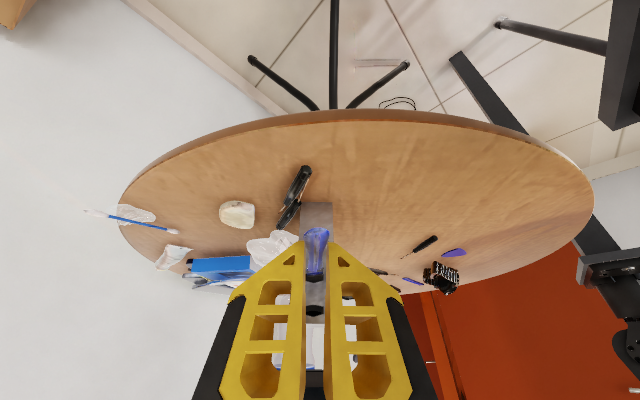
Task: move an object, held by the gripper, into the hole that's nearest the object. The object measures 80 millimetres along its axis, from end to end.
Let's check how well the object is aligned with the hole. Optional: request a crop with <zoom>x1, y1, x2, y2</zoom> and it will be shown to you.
<zoom>270, 230, 370, 330</zoom>
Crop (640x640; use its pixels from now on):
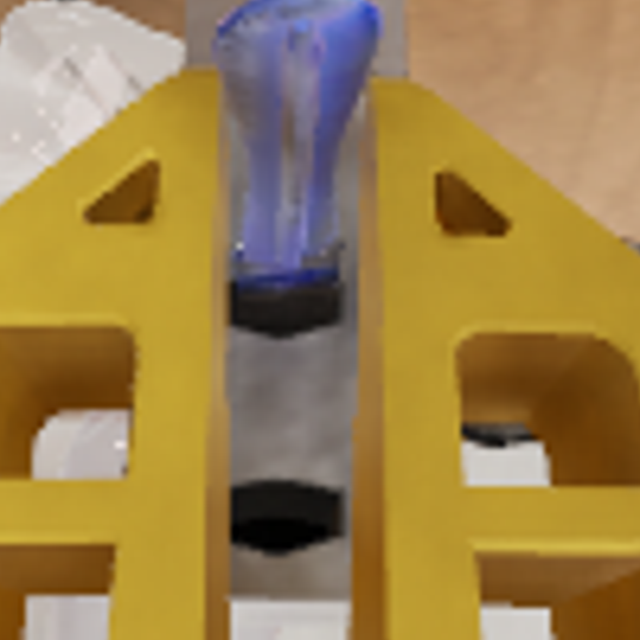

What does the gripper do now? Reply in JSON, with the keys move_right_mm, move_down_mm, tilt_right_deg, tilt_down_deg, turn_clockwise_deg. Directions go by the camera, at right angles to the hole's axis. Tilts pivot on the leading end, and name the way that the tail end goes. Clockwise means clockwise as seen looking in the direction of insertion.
{"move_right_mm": -0.8, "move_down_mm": 2.9, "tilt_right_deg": 0, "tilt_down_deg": -3, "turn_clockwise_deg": 0}

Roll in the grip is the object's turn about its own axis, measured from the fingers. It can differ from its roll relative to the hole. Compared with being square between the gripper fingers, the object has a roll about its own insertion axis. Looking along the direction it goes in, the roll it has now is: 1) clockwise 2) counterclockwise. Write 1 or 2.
2

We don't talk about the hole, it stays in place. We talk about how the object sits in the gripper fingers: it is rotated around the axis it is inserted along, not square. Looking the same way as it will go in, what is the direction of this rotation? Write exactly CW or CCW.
CCW

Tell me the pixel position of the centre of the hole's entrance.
(279, 305)

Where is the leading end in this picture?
(287, 276)

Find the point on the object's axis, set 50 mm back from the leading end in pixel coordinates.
(295, 151)

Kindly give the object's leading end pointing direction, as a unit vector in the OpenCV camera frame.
[-0.03, 0.50, 0.87]

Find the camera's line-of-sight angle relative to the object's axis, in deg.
11 degrees

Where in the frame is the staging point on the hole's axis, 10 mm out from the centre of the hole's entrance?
(280, 282)

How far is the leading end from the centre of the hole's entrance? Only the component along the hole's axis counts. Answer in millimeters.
Can't tell exactly when looking along the axis: roughly 0 to 9 mm. A look from the side would help.

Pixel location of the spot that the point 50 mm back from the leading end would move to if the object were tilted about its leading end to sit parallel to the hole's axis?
(294, 115)

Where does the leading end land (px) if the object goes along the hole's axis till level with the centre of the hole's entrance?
(287, 278)
